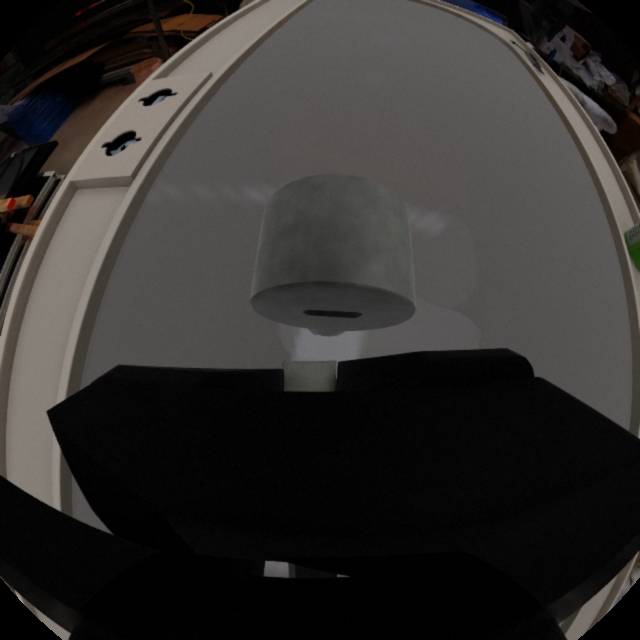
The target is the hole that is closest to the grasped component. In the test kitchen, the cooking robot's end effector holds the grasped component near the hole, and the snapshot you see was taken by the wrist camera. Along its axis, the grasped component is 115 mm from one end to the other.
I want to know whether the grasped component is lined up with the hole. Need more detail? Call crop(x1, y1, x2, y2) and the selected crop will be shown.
crop(240, 250, 400, 410)
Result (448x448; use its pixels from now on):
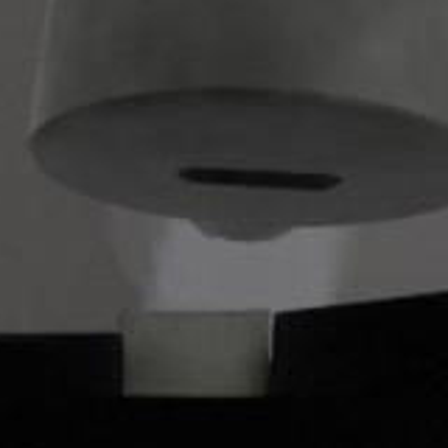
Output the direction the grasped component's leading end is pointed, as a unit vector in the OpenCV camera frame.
[-0.02, -0.89, 0.45]
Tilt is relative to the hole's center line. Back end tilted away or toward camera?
toward
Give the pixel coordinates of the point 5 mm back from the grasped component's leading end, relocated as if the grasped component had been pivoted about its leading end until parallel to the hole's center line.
(192, 342)
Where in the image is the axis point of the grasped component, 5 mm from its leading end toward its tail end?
(194, 341)
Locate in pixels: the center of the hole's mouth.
(259, 178)
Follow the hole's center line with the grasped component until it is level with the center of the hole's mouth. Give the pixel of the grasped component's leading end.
(202, 175)
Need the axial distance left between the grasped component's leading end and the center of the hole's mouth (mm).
20.4 mm
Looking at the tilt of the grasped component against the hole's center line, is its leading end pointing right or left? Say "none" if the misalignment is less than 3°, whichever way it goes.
left
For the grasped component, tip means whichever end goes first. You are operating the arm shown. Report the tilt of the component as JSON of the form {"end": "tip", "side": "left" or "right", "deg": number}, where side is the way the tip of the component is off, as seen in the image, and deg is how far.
{"end": "tip", "side": "left", "deg": 4}
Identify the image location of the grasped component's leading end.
(194, 309)
